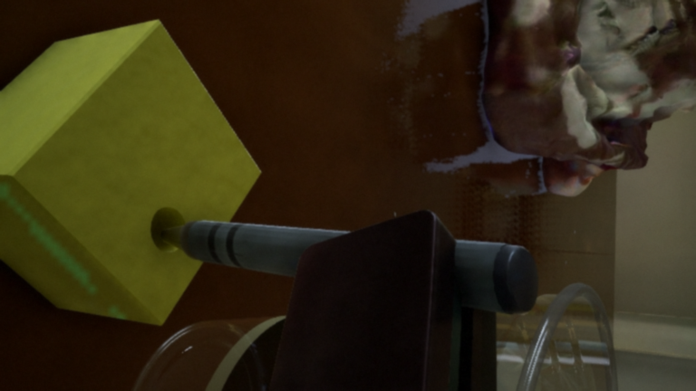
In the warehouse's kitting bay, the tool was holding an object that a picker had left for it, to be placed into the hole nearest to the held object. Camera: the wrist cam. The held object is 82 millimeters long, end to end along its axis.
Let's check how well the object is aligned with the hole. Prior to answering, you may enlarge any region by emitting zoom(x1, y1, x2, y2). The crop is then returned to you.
zoom(60, 130, 310, 380)
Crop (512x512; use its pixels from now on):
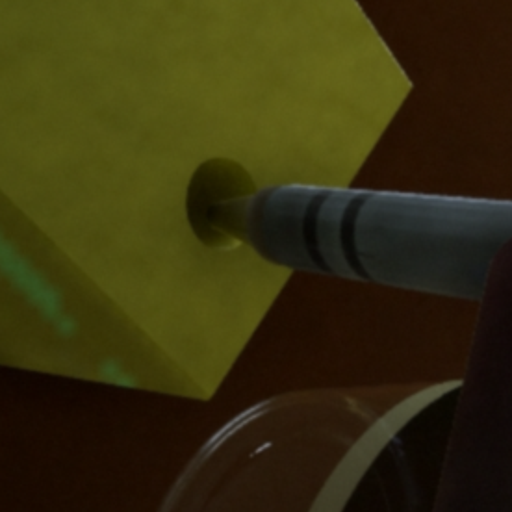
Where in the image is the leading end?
(216,215)
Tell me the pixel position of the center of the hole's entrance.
(223,202)
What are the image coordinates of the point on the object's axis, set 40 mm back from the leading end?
(475,243)
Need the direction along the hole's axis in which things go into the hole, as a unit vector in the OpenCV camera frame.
[-0.84, 0.00, 0.54]
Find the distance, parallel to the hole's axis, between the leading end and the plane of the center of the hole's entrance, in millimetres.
1.5 mm
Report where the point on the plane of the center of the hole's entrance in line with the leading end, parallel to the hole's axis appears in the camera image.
(206,214)
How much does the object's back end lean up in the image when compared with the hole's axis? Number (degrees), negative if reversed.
-1
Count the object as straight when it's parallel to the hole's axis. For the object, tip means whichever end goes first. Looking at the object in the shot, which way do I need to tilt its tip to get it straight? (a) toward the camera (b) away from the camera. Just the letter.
a
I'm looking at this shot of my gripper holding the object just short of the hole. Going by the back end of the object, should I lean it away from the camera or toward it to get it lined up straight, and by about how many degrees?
Away from the camera, 11°
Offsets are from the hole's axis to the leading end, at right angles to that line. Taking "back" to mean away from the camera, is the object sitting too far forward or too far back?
too far forward
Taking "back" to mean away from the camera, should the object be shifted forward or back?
back
